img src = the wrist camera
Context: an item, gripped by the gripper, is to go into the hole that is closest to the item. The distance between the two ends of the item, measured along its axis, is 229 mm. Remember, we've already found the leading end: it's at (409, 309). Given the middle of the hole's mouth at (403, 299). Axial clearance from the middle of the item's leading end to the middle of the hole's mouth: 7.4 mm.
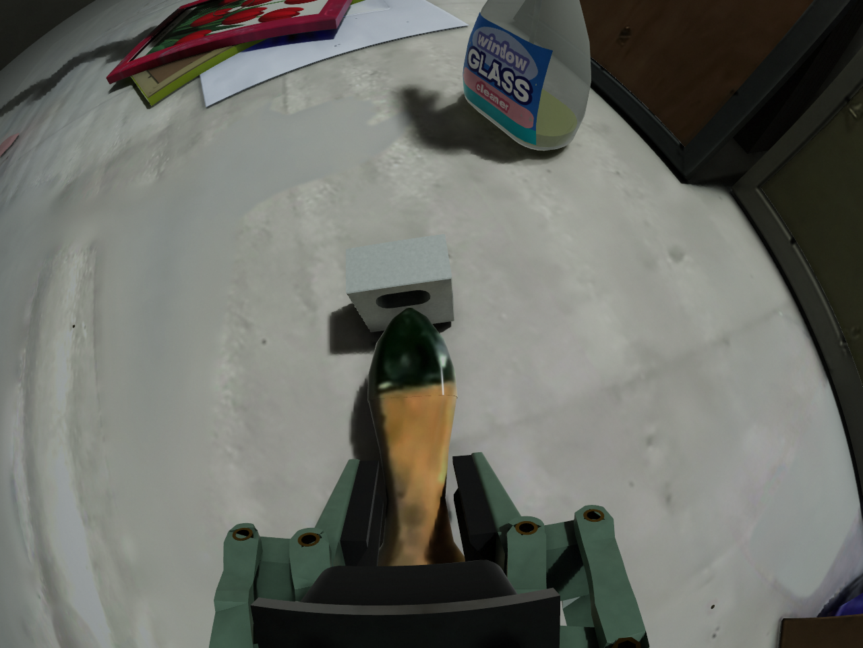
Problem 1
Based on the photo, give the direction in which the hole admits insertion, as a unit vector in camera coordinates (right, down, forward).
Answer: [-0.11, -0.92, 0.38]
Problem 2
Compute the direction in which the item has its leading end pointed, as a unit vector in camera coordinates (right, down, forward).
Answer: [-0.05, -0.92, 0.39]
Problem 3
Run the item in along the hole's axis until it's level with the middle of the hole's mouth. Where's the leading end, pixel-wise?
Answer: (408, 295)
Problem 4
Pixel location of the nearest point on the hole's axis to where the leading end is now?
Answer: (404, 313)
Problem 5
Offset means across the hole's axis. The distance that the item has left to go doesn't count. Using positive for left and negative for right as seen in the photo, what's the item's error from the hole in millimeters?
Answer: -2.5 mm
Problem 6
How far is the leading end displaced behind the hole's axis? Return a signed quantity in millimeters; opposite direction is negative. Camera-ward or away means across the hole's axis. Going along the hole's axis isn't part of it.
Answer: -4.0
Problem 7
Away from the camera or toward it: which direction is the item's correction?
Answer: Away from the camera.
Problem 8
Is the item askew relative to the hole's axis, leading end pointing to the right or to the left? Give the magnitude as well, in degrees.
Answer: 4 degrees right
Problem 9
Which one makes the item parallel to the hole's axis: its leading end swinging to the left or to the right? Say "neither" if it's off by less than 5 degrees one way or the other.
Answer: neither
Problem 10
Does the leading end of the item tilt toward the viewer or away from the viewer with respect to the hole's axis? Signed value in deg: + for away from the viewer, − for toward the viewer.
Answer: 0
